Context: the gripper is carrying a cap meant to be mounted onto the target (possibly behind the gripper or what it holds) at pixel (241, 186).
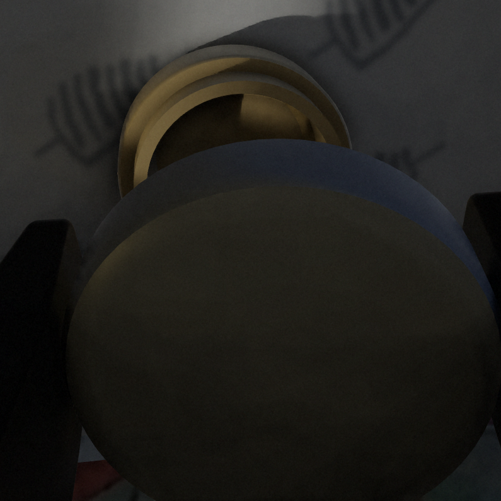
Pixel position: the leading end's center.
(276, 319)
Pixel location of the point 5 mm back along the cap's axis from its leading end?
(278, 354)
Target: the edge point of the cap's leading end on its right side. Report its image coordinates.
(481, 275)
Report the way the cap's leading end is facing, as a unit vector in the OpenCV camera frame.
[0.06, -0.38, 0.92]
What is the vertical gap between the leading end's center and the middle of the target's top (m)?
0.0493 m
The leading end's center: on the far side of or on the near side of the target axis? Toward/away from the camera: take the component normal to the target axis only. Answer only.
Near side
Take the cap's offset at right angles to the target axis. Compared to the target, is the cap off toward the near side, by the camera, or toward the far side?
Toward the near side, 4.4 mm.
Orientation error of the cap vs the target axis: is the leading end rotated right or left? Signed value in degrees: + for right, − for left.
9
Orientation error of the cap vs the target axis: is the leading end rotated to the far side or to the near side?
Near side
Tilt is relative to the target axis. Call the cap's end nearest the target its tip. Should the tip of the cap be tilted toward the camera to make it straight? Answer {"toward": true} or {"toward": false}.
{"toward": false}
